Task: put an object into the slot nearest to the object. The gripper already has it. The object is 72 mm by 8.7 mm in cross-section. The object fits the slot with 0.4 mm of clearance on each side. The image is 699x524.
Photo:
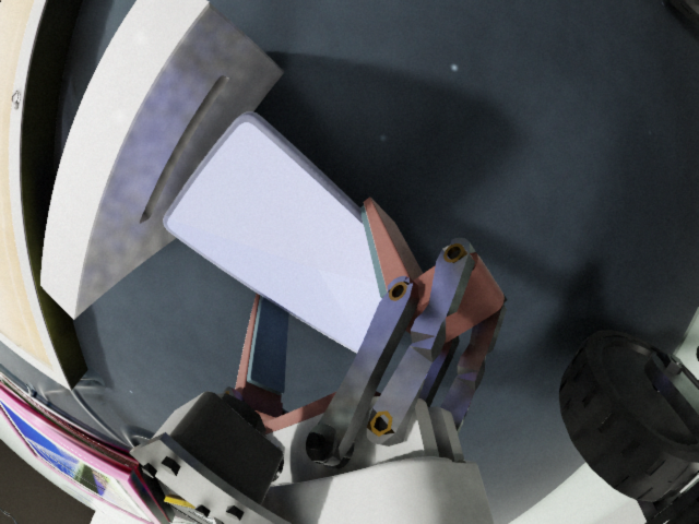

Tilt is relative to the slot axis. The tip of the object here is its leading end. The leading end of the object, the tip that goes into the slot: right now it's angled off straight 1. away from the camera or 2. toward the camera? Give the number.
2
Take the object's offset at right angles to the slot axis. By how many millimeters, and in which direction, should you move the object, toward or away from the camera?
11.5 mm toward the camera
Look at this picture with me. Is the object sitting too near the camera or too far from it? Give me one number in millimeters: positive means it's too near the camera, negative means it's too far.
-11.5 mm
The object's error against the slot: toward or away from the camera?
Away
